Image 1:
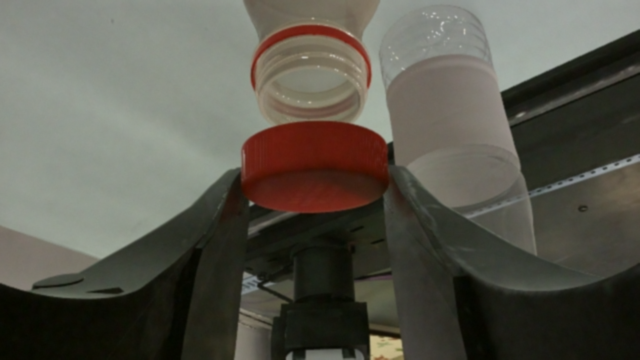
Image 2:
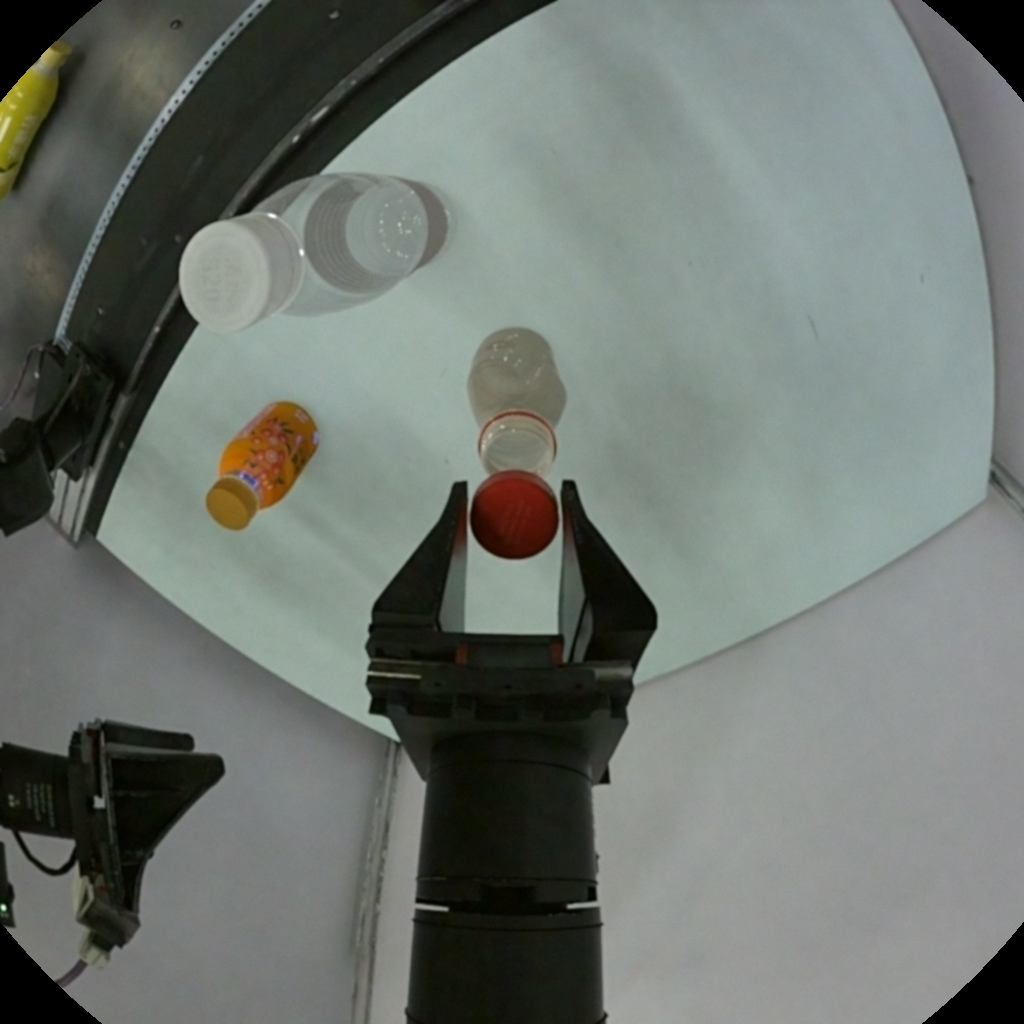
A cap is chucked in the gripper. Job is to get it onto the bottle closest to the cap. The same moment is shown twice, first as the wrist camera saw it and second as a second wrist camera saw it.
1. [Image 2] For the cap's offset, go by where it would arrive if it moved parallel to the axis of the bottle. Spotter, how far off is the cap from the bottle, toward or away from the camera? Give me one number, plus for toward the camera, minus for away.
-10 mm
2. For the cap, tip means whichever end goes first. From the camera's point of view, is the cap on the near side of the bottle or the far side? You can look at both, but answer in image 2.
The far side.
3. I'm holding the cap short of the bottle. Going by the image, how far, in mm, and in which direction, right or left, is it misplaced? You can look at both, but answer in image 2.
1 mm, left
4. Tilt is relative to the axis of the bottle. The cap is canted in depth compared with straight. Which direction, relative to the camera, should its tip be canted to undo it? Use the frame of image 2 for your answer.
Toward the camera
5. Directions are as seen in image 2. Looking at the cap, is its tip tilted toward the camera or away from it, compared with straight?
away
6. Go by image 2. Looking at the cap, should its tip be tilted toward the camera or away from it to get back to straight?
toward
